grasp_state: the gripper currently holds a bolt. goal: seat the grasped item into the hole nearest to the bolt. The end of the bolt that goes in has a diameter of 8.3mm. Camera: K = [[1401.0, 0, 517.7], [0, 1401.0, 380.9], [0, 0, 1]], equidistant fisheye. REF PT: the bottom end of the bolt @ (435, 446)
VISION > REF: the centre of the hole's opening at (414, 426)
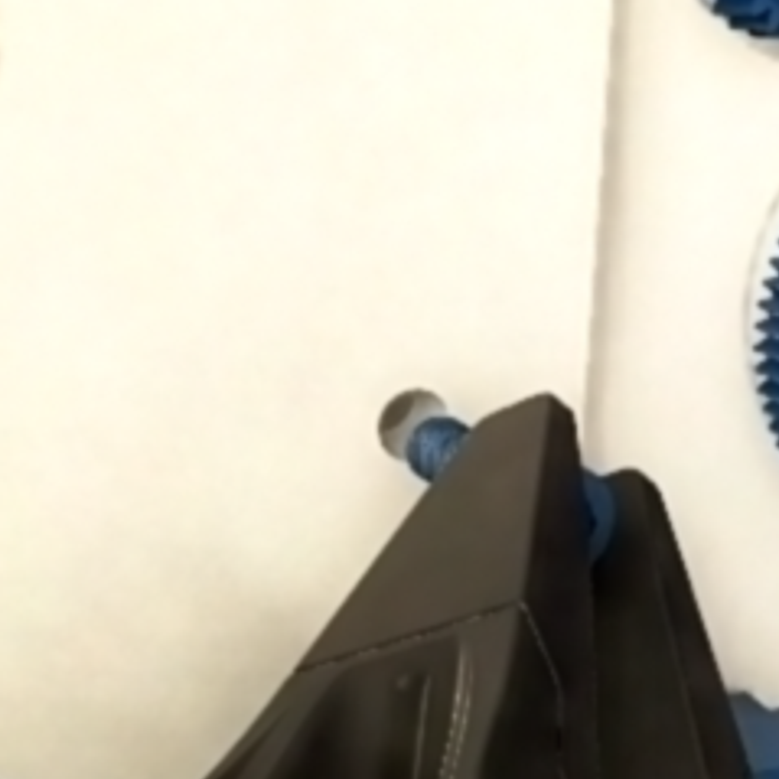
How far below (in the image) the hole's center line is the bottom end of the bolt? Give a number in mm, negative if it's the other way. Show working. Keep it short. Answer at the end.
Leading end at (435, 446), hole at (414, 426)
Gap along the axis ≈ 1.1 mm
Pushed straight in, it lands at (432, 444)
Its miss has a component of 19.9 px down in the image
Scale that way ≈ 7.91 px/mm
Offset = 19.9 / 7.91 = 2.5 mm
So: +2.5
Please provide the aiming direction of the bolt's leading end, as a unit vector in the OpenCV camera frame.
[-0.54, -0.27, 0.80]
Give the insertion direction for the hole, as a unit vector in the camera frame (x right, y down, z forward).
[-0.38, -0.23, 0.90]
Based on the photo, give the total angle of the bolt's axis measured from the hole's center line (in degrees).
11 deg
